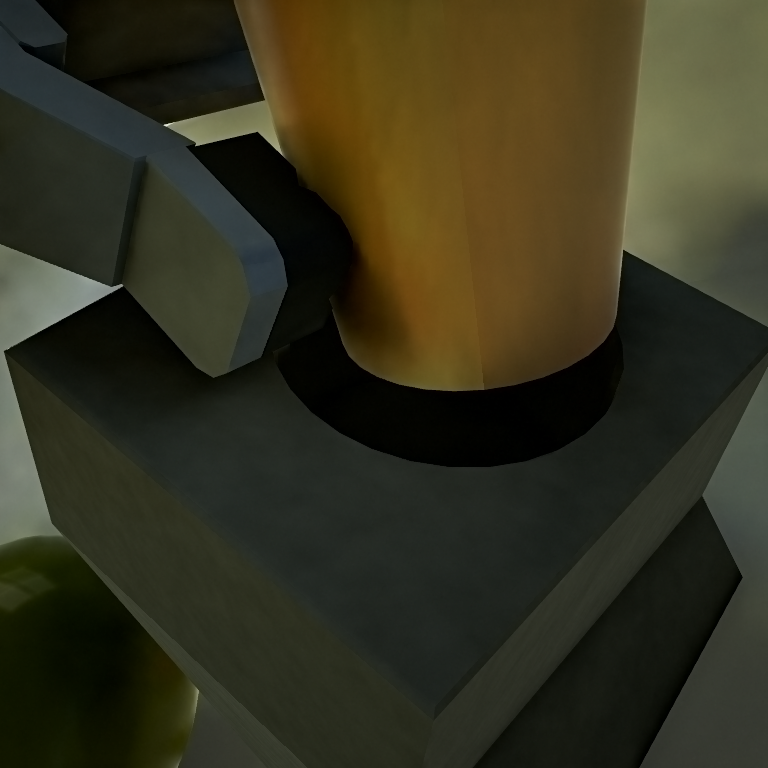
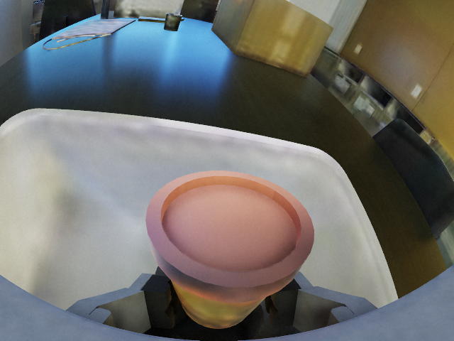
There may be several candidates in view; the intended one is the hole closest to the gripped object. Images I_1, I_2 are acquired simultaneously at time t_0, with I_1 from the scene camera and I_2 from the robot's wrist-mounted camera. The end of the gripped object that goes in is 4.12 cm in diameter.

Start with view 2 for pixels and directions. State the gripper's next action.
Tilt the gripped object's back end 18 degrees further from the camera, pivoting on its leading end. Shift the gripped object 0.42 cm nearer to the camera. Then slide it straight in.
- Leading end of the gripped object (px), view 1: (476, 316)
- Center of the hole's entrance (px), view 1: (447, 330)
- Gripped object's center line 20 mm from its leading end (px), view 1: (461, 164)
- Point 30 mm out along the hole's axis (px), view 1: (481, 130)
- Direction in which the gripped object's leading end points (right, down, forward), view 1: [0.14, 0.84, 0.52]
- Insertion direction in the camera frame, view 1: [-0.08, 0.70, 0.71]
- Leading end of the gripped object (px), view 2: (217, 296)
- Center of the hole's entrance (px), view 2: (215, 309)
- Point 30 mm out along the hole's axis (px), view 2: (223, 261)
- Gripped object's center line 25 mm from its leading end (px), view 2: (222, 268)
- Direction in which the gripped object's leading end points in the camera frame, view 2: [-0.12, 0.88, 0.46]
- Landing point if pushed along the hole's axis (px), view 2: (215, 303)
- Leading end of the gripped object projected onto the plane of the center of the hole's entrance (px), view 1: (470, 347)
